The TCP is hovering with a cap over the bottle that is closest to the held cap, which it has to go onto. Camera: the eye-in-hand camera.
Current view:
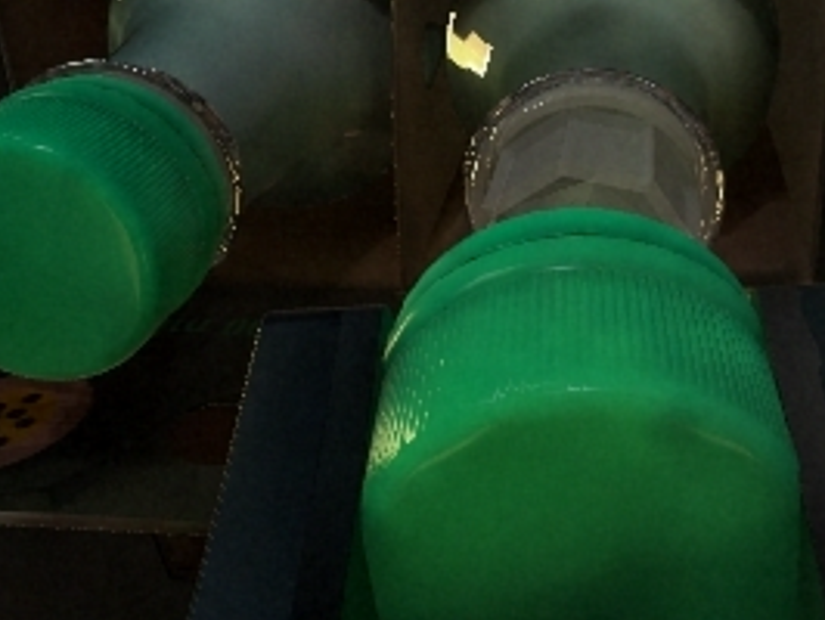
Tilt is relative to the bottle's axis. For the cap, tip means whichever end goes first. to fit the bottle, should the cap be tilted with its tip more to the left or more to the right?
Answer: right
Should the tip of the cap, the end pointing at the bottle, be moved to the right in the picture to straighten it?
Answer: Yes
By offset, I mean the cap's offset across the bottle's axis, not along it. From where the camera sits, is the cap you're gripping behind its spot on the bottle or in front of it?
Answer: In front
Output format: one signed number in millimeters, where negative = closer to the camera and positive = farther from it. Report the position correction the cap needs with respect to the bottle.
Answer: 4
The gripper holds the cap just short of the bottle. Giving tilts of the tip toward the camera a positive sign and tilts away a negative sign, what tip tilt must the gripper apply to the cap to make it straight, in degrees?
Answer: -4°
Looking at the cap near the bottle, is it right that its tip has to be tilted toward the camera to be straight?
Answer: No
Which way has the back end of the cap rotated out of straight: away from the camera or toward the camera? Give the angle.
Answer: Away from the camera, 4°
